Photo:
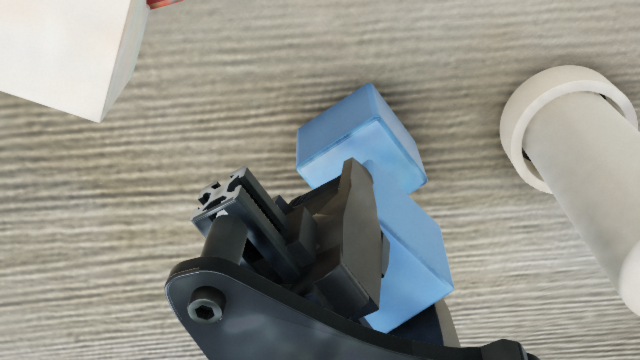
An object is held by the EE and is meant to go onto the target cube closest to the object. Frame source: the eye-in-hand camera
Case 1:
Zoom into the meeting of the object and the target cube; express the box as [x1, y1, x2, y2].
[230, 120, 470, 360]
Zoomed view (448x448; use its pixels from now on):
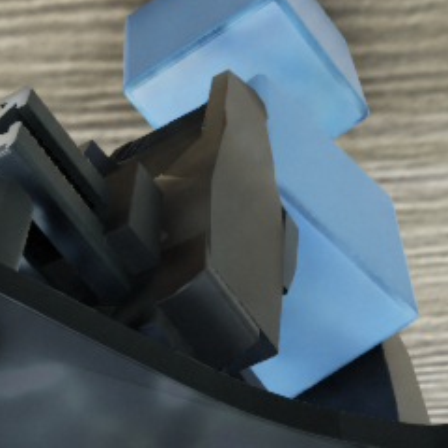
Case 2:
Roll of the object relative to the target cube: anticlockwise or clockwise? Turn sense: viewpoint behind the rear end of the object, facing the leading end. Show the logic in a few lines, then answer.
Across its leading end, its midline runs from (173, 248) to (331, 134)
Matched to the target cube, that would run from (166, 241) to (337, 142)
So it's rolled about 6° anticlockwise
=> anticlockwise
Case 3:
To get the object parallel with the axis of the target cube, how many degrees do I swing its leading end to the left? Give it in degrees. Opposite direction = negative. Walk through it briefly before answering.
Leading end at (249, 193)
10 mm back along its center line: (252, 233)
If it were straight, that would be at (255, 231)
The difference has a component of 3.5 px to the left
At about 7.25 px/mm, that's 3.5 / 7.25 = 0.5 mm
Its rear end leans asin(0.5 / 10) = 3° that way, so its leading end points to the right
=> 3
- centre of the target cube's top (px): (247, 104)
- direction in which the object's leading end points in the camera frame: [0.02, -0.51, 0.86]
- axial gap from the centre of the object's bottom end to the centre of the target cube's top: 26.9 mm
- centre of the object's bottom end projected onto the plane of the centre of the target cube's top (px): (237, 105)
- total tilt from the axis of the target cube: 3°
